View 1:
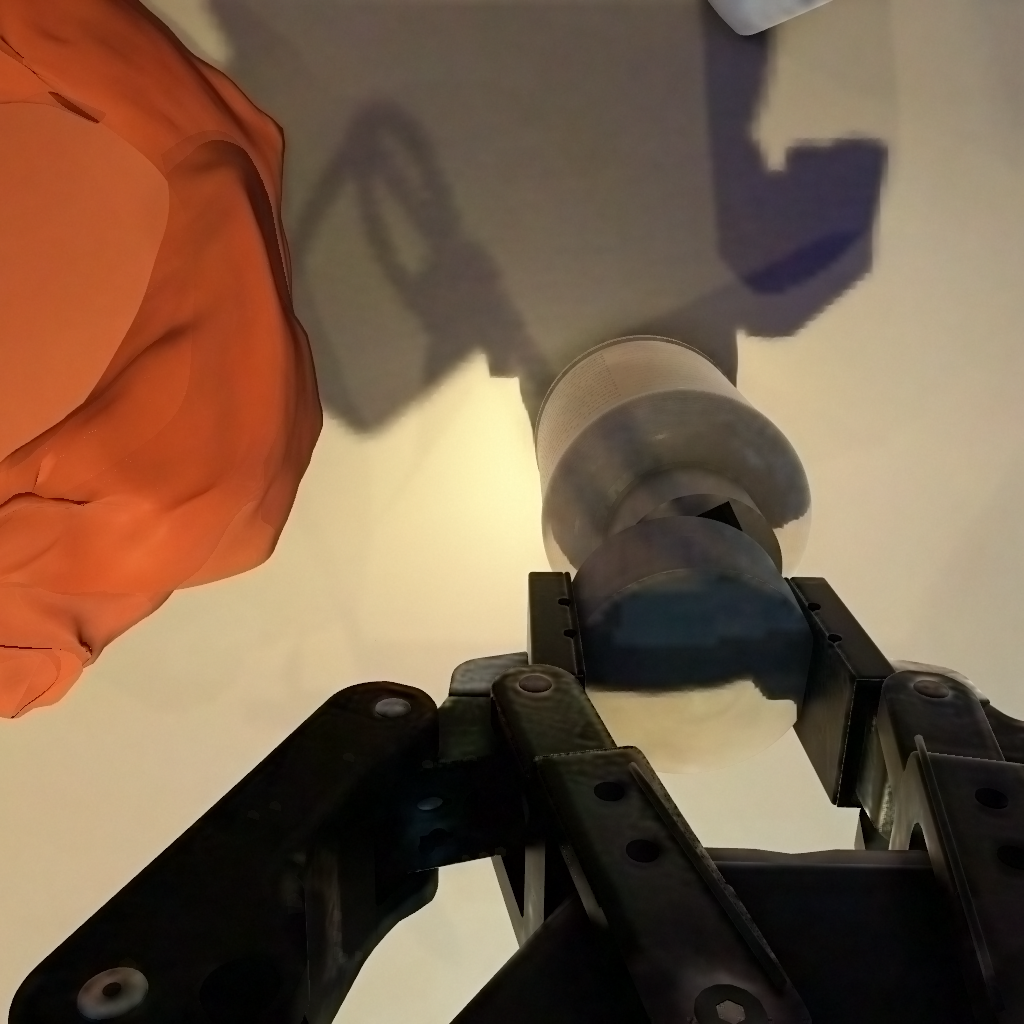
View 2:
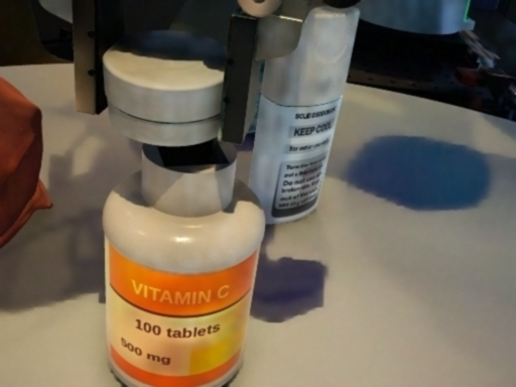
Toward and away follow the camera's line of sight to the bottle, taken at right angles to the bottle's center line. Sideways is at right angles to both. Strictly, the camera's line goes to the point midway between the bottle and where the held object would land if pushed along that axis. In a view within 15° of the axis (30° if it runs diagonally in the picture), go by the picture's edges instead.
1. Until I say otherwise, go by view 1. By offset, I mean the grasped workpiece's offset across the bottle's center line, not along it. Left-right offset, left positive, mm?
6.8 mm

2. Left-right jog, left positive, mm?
-6.8 mm

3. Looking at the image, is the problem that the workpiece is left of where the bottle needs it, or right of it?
It's left of it.

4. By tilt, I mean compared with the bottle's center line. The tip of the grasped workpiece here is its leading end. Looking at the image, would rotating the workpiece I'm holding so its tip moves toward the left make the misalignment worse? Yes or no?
No

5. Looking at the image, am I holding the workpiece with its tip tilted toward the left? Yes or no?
No

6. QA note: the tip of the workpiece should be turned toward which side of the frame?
Left

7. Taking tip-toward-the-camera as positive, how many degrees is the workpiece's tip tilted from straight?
5.2 degrees

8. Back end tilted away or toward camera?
away

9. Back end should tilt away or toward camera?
toward
